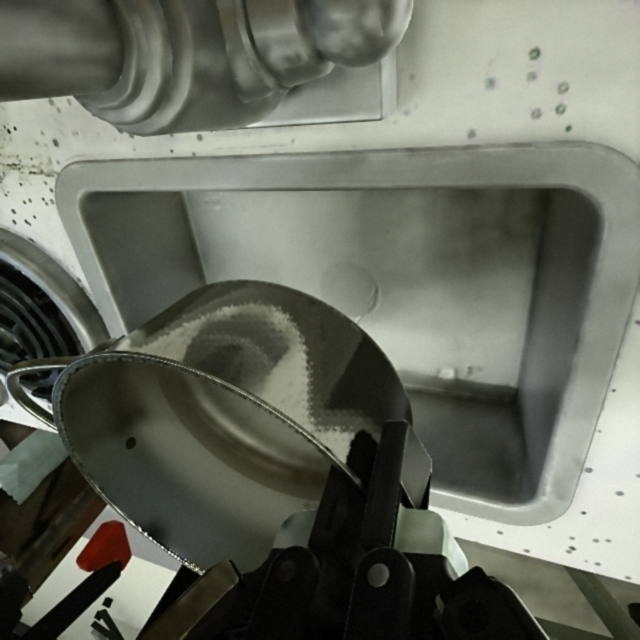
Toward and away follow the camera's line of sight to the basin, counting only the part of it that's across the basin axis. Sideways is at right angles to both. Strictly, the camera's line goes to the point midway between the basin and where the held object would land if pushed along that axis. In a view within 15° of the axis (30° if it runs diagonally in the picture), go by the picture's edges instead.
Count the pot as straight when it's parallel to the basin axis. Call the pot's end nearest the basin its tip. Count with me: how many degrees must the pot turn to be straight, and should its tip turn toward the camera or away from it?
2.6 degrees, away from the camera.
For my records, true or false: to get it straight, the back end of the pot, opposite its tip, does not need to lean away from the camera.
True
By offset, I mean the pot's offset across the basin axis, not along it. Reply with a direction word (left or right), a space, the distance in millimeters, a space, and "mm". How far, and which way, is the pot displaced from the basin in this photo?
right 1.2 mm
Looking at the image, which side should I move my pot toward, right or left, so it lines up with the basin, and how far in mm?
Left, 1.2 mm
